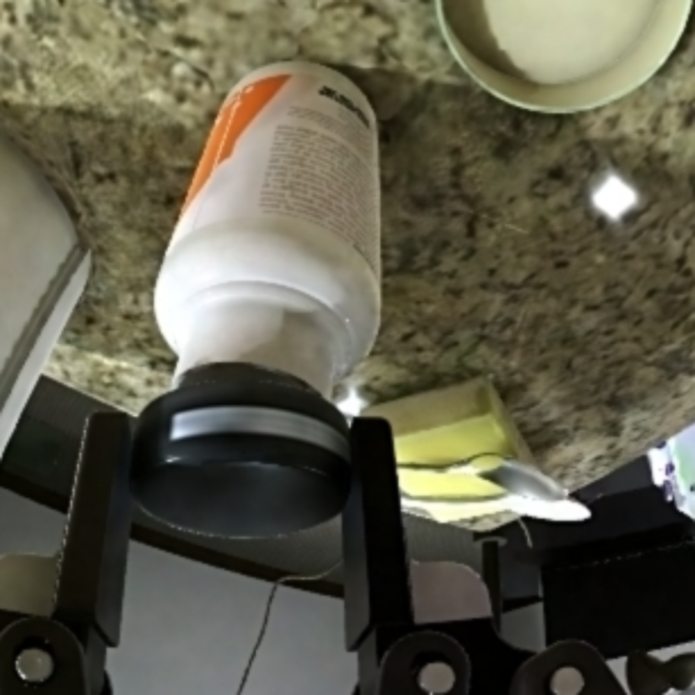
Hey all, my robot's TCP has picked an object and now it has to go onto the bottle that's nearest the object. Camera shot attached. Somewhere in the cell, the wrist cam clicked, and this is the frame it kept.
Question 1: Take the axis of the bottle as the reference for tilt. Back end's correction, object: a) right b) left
b

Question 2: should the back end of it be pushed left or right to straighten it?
left

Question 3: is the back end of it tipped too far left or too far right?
right
